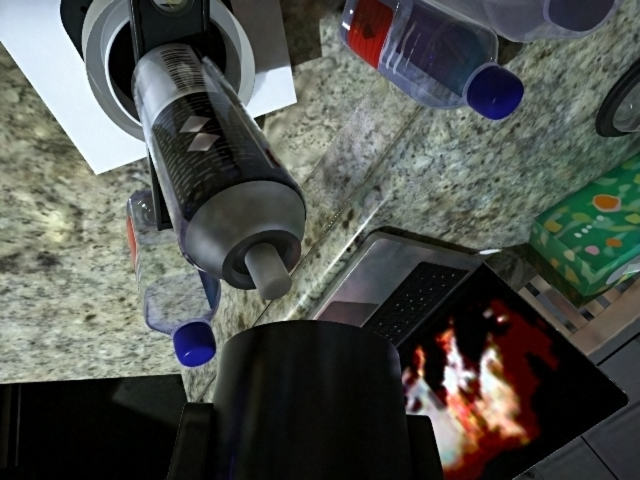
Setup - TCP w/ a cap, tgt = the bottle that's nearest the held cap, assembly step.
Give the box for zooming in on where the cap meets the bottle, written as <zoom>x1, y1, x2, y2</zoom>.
<zoom>140, 160, 460, 480</zoom>
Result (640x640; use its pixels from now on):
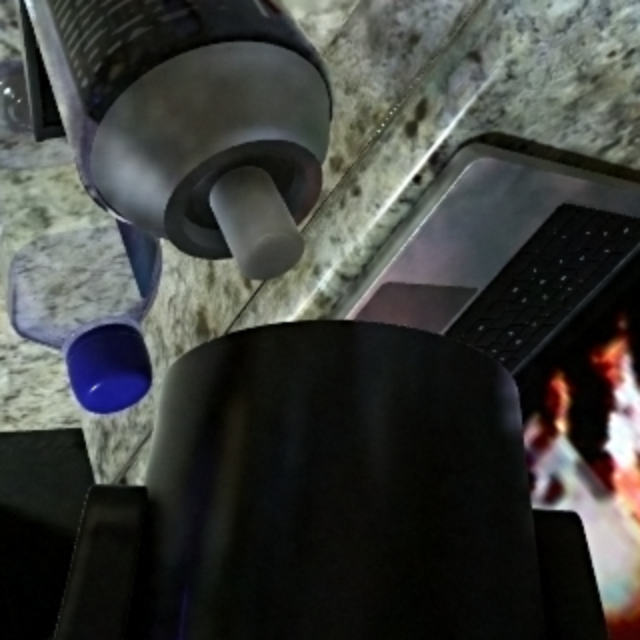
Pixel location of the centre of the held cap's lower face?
(340, 403)
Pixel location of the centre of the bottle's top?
(274, 260)
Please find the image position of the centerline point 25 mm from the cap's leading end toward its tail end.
(334, 594)
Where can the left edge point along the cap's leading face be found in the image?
(172, 413)
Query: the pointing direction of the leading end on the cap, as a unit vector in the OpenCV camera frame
[0.01, -0.77, 0.64]
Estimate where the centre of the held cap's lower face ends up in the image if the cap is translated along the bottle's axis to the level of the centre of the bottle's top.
(271, 260)
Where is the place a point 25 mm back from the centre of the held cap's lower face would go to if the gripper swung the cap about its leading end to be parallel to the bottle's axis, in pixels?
(420, 571)
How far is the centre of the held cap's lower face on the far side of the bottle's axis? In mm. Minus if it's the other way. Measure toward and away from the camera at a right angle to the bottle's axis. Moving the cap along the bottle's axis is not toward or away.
-0.4
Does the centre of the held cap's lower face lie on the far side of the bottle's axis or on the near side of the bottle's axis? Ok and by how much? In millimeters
Near side, 0.4 mm
